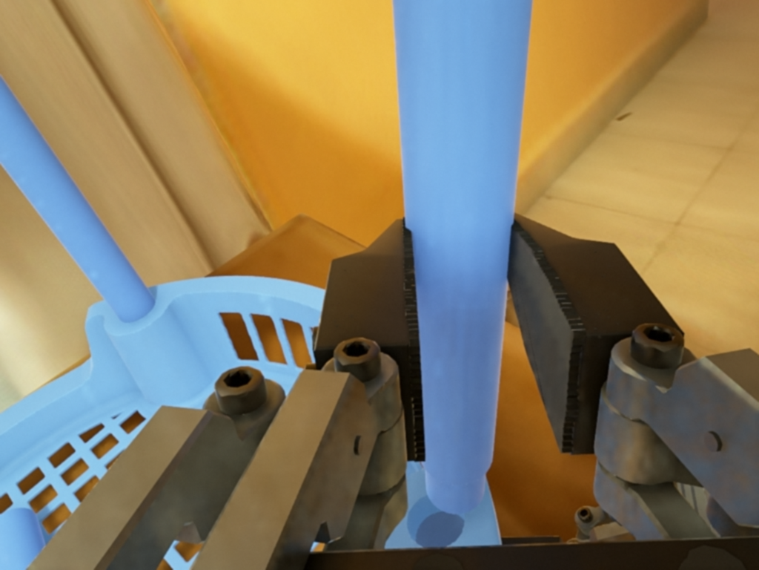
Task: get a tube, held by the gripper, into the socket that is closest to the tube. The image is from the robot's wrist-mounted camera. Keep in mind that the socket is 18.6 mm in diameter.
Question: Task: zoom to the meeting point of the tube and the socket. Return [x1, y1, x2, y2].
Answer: [310, 310, 570, 570]
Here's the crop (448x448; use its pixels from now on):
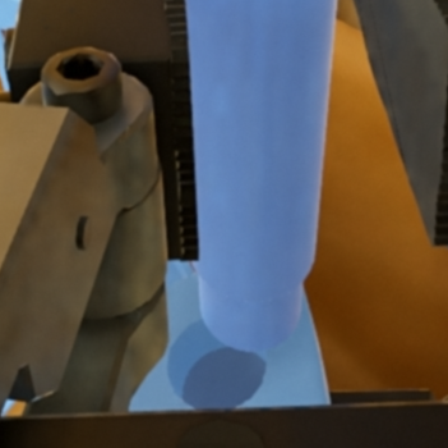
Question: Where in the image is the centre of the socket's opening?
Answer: [216, 362]
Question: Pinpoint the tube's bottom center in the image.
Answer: [250, 307]
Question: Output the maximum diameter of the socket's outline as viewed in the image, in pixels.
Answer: 101 px
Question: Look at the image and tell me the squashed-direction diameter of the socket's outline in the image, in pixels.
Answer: 94 px
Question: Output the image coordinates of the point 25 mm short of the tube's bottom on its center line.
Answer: [251, 227]
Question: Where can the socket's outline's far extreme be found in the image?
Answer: [201, 319]
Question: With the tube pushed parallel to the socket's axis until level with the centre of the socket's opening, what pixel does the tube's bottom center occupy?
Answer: [261, 341]
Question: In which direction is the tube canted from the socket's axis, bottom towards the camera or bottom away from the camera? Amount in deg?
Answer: away, 4°
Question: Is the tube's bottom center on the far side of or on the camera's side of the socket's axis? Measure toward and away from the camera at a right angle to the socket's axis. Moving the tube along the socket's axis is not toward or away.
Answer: far side
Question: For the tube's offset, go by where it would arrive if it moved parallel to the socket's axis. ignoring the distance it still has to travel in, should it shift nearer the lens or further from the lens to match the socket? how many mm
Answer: nearer the lens, 1 mm
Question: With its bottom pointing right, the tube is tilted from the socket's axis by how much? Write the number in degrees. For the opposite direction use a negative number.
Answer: -10
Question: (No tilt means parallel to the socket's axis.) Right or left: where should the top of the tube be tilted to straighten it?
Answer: left
